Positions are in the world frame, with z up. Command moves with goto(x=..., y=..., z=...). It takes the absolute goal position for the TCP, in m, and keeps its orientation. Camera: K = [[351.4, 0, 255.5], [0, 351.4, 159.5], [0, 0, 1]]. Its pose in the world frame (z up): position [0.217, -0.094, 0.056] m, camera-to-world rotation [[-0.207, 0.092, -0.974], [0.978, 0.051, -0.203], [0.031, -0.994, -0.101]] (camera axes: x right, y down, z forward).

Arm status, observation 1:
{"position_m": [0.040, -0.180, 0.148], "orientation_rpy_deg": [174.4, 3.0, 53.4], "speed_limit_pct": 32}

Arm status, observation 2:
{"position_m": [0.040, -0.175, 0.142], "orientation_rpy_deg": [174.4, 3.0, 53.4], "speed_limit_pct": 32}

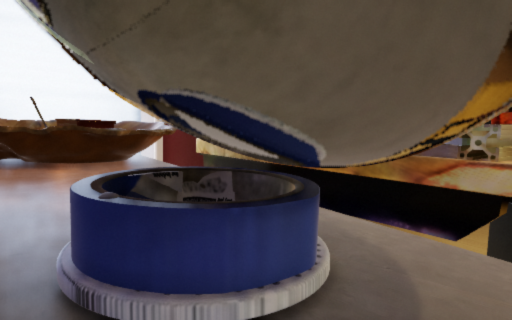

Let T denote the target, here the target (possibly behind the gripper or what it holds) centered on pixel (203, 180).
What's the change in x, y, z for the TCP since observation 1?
[0.000, 0.005, -0.006]
